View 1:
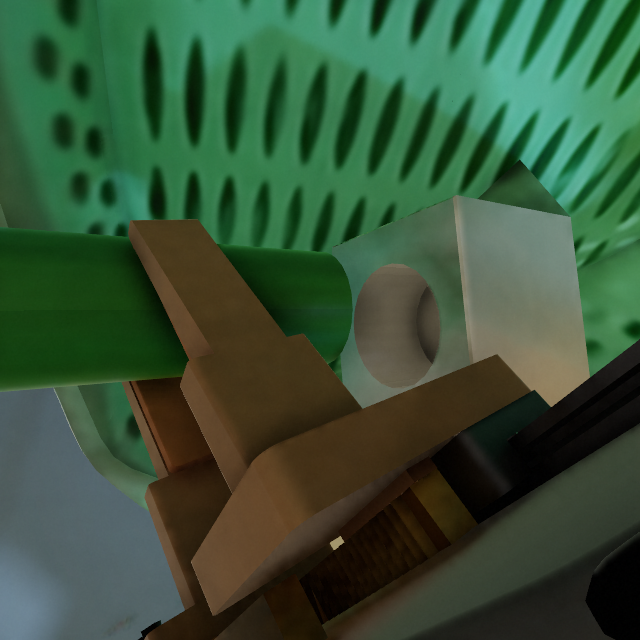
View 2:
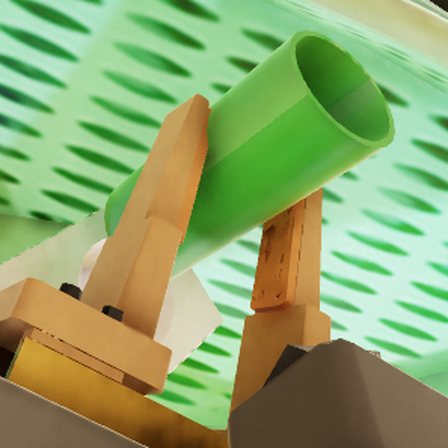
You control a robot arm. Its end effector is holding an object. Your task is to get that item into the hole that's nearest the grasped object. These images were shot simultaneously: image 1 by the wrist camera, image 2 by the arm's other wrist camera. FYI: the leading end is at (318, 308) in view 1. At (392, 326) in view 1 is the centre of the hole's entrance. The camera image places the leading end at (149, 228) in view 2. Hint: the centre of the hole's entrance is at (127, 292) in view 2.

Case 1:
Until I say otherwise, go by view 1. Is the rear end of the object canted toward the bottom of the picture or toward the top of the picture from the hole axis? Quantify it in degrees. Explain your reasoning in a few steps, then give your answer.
Leading end at (318, 308)
50 mm back along its center line: (116, 309)
If it were straight, that would be at (117, 311)
The difference has a component of 2.6 px toward the top of the picture
At about 4.8 px/mm, that's 2.6 / 4.8 = 0.5 mm
Its rear end leans asin(0.5 / 50) = 1° that way, so its leading end points toward the bottom of the picture
=> 1° up

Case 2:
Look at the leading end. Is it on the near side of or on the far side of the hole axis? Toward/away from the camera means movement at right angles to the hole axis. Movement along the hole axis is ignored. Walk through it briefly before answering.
View 1: leading end at (318, 308), hole at (392, 326)
View 2: leading end at (149, 228), hole at (127, 292)
Let g be the gap along the axis, d the offset away from view 1's camera, and s the offset downward in view 1
s ≈ -5.3 mm
In view 1 it looks 19.2 mm out along the axis: 0.74 g + 0.68 d + 0.02 s = 19.2
In view 2 it looks -11.9 mm across the axis (down is positive): -1.0 d - 0.02 s = -11.9
Solving: g = 15.1 mm, d = 12.0 mm
=> far side
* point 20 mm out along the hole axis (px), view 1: (330, 328)
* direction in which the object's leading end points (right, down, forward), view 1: [0.84, -0.02, 0.54]
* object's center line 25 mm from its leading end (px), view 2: (201, 190)
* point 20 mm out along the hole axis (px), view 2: (166, 268)
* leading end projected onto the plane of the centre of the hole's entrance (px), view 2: (121, 247)
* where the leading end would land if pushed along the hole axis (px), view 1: (362, 307)

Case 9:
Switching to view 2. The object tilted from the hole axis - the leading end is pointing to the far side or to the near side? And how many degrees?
1° to the near side

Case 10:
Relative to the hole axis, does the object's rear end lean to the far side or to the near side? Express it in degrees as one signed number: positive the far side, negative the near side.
1

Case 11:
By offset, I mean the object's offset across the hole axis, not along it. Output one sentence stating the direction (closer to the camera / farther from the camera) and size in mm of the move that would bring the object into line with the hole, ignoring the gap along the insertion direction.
Move it 6.1 mm closer to the camera.

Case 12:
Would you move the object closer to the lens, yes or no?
Yes
